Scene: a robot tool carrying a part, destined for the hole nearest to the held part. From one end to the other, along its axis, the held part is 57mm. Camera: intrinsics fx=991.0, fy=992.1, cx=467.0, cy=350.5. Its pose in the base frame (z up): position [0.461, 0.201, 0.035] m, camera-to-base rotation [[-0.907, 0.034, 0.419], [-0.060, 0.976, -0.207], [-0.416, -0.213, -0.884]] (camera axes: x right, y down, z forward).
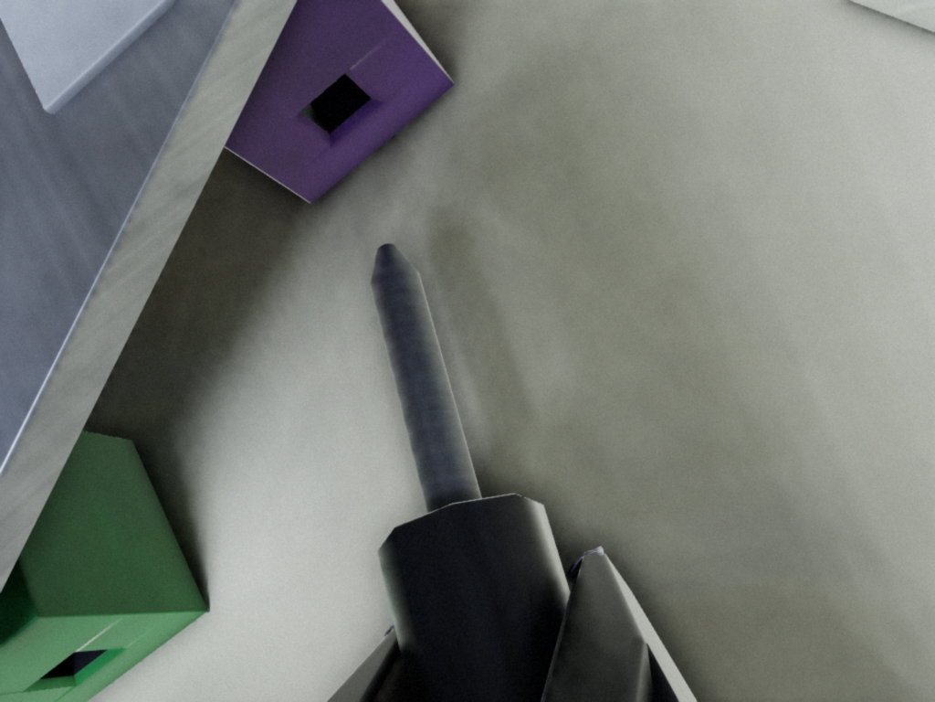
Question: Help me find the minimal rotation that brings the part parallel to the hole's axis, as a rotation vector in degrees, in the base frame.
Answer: [-4, -3, 14]
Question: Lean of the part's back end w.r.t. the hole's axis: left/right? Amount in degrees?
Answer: 14° left
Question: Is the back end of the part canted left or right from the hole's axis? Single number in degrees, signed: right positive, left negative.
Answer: -14
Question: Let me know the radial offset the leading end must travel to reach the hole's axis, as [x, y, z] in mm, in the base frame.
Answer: [-2.7, -2.0, -1.2]
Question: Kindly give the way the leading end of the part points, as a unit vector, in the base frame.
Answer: [0.37, -0.93, -0.07]
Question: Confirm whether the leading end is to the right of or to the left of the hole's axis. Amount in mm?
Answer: 4 mm left
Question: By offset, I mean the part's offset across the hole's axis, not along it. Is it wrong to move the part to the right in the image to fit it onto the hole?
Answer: No
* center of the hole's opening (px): [338, 108]
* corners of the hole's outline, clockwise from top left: [301, 114], [345, 76], [374, 101], [333, 138]
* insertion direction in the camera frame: [-0.49, -0.78, 0.39]
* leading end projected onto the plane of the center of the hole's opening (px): [309, 123]
